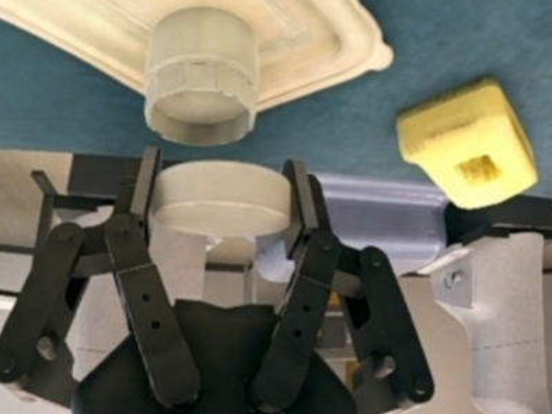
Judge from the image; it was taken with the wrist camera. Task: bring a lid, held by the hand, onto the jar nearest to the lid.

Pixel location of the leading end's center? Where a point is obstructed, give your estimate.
(223, 184)
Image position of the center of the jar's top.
(199, 120)
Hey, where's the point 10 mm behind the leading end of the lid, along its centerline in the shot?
(222, 208)
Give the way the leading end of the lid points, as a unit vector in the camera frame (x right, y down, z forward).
[0.07, -0.95, 0.30]
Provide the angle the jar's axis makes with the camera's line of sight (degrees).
58.3
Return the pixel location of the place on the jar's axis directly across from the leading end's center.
(196, 180)
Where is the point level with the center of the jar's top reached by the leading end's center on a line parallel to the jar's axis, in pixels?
(224, 125)
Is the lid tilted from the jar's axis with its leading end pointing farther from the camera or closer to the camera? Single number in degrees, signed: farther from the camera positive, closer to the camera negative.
-4.5
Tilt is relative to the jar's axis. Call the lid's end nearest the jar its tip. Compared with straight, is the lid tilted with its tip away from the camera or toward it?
It's tilted with its tip toward the camera.
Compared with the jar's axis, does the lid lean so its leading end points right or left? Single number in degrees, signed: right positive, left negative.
+0.9
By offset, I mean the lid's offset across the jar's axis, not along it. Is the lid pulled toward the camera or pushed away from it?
pushed
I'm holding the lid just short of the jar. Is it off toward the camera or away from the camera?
It's off away from the camera.
